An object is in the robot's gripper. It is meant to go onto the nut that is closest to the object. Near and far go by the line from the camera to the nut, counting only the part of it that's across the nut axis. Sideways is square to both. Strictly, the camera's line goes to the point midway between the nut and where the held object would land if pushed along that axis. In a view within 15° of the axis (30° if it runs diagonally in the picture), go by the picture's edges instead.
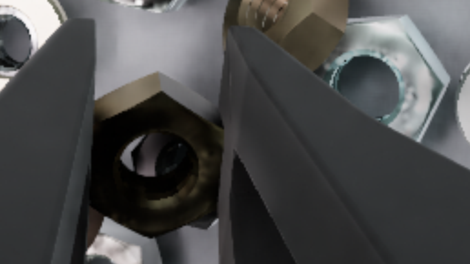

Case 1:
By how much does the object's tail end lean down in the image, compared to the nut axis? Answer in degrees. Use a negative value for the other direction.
23
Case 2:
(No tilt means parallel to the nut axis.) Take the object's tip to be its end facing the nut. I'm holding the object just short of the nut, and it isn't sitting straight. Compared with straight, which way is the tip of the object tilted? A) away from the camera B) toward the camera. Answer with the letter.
A
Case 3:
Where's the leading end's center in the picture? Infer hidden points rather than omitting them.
(152, 141)
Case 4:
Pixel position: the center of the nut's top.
(186, 171)
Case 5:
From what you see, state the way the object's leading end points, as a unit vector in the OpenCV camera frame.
[-0.11, -0.39, 0.91]
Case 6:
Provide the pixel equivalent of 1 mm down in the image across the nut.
8.8
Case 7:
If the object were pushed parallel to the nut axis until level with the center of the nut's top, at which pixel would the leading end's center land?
(170, 132)
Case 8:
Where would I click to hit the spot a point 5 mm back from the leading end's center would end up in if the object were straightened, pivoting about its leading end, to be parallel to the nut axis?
(135, 149)
